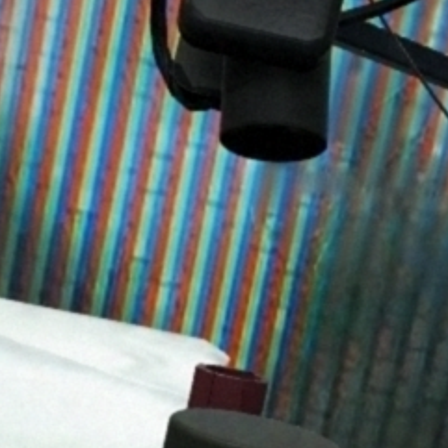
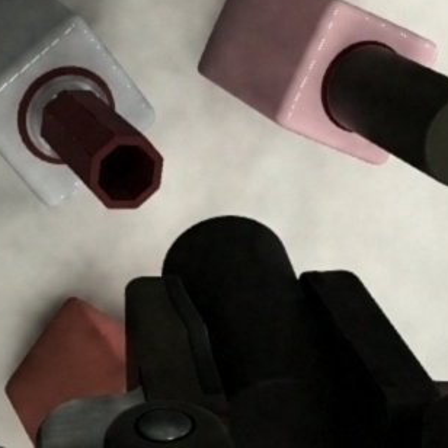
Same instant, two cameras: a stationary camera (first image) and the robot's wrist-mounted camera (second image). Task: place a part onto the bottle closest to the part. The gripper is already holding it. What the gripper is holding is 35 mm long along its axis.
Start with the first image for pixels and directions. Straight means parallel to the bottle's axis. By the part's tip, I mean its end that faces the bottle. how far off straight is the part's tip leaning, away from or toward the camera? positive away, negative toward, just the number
-13°

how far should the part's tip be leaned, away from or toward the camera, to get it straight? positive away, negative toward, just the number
+13°

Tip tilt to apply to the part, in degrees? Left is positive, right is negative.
+9°

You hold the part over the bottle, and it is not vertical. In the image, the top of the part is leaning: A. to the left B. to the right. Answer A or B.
A

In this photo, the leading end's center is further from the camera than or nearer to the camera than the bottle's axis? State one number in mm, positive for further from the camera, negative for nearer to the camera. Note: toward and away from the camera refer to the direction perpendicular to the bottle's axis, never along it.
-1.0
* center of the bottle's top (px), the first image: (233, 373)
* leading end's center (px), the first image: (273, 145)
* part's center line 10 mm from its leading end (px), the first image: (276, 83)
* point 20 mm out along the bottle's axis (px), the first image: (260, 251)
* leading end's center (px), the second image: (224, 270)
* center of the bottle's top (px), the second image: (126, 172)
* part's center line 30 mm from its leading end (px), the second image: (270, 414)
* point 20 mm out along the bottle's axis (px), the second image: (172, 216)
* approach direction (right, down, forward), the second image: [-0.29, -0.22, 0.93]
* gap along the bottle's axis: 36.6 mm
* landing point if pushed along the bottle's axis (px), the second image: (131, 181)
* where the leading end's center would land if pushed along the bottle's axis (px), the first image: (224, 371)
